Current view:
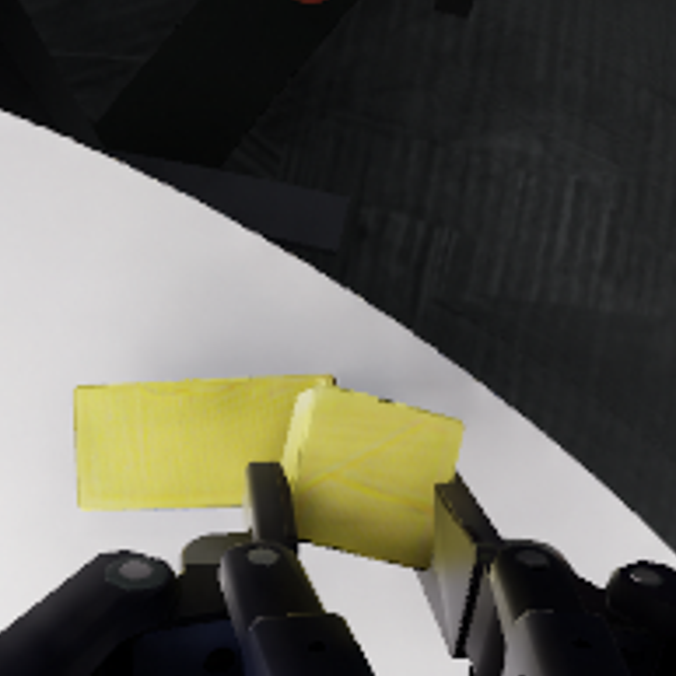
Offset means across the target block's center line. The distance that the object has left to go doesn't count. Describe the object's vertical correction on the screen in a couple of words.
Move it up
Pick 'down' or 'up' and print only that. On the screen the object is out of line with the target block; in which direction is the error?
down
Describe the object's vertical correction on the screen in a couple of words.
Move it up
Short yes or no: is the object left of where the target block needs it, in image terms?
No
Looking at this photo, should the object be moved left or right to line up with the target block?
It should be moved left.
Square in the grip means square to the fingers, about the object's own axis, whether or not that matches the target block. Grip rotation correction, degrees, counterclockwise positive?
+12°
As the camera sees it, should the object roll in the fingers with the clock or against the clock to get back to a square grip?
against the clock
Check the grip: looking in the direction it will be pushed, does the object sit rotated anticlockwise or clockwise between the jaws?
It sits rotated clockwise between the jaws.
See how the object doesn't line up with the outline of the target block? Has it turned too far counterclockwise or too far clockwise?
clockwise
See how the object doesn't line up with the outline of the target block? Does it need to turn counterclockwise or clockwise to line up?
counterclockwise
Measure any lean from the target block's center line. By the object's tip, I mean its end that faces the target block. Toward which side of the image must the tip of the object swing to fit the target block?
Right
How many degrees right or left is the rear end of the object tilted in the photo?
5° right.
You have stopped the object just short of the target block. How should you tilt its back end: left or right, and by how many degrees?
Left, 5°
